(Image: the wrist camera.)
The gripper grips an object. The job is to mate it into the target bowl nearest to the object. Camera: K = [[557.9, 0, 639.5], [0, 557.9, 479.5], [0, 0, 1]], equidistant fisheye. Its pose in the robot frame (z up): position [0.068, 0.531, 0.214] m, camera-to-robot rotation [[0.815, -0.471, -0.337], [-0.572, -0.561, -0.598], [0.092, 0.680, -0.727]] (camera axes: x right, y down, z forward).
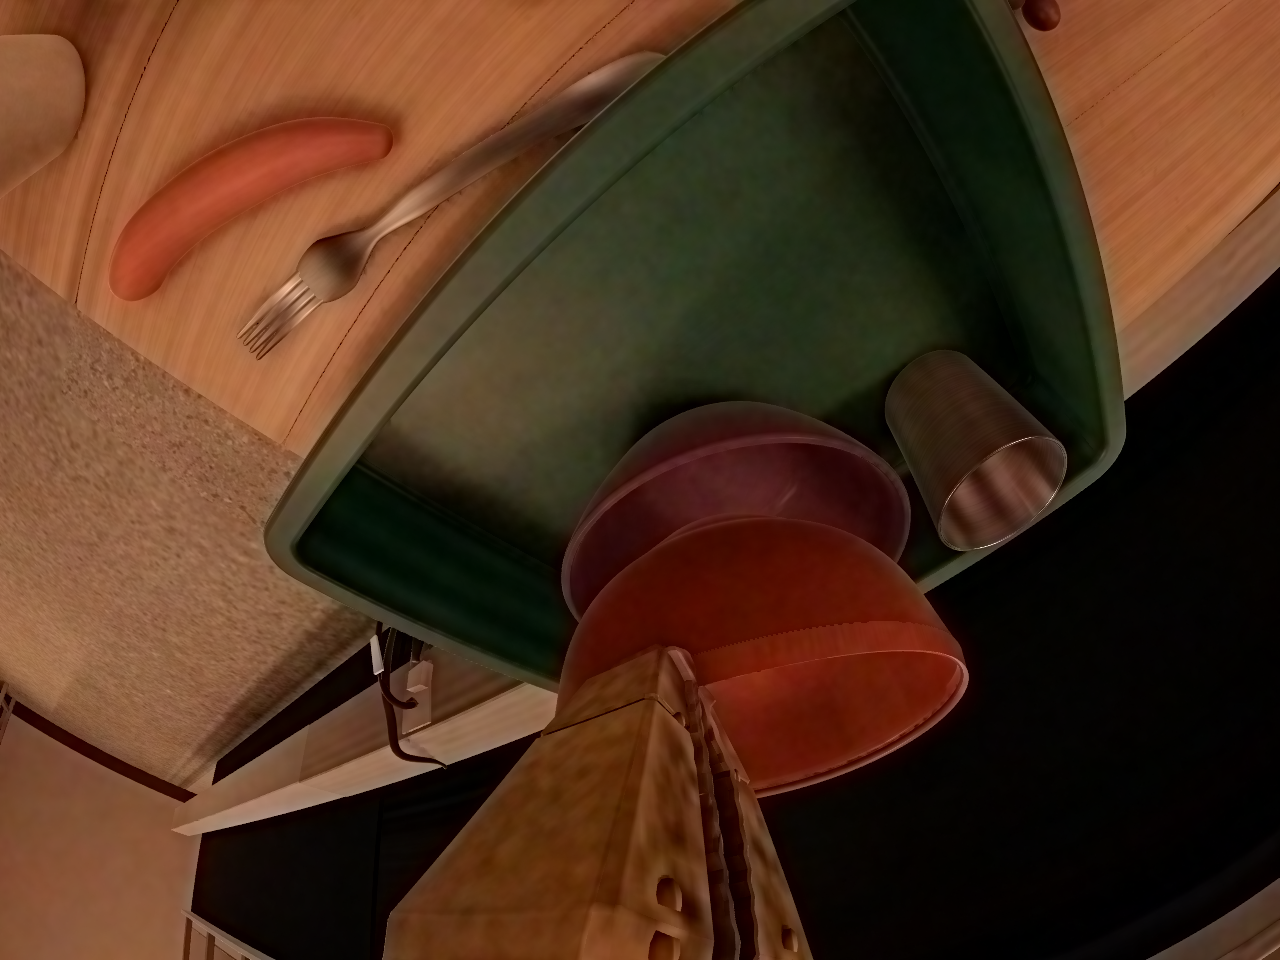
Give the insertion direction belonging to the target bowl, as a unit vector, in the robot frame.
[0.00, 0.00, -1.00]

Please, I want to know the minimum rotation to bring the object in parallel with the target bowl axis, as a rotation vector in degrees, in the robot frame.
[-1, 0, 0]

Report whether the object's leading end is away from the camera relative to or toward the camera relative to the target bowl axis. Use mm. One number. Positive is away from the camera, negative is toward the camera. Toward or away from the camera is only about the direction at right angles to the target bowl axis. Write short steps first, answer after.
Leading end at (724, 563), target bowl at (744, 577)
Gap along the axis ≈ 2.2 mm
Pushed straight in, it lands at (723, 559)
Its miss has a component of 22.5 px toward the camera
Scale that way ≈ 1.37 px/mm
Offset = 22.5 / 1.37 = 16.4 mm
=> -16.4

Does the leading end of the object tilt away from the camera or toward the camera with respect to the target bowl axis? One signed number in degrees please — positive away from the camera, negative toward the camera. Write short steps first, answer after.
If it were straight, the object would be seen about 53° from end-on
It's seen about 54° from end-on
Its back end leans 54 - 53 = 1° away from the camera, so its leading end points toward the camera
=> -1

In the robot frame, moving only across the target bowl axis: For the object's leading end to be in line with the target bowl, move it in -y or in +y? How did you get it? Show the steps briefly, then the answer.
Move right ≈ 6.4 mm, along [0.94, -0.33, 0.00]
Move away from the camera ≈ 16.4 mm, along [-0.33, -0.94, 0.00]
y: 6.4 × -0.33 + 16.4 × -0.94 = -17.5 mm
=> -y
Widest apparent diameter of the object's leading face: 158 px
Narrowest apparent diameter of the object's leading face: 93 px
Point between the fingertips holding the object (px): (653, 656)
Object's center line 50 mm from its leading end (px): (750, 671)
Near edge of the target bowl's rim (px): (713, 452)
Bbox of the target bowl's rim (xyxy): [569, 443, 904, 661]
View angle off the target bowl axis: 55°
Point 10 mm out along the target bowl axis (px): (748, 596)
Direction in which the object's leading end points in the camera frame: [-0.10, -0.69, 0.72]
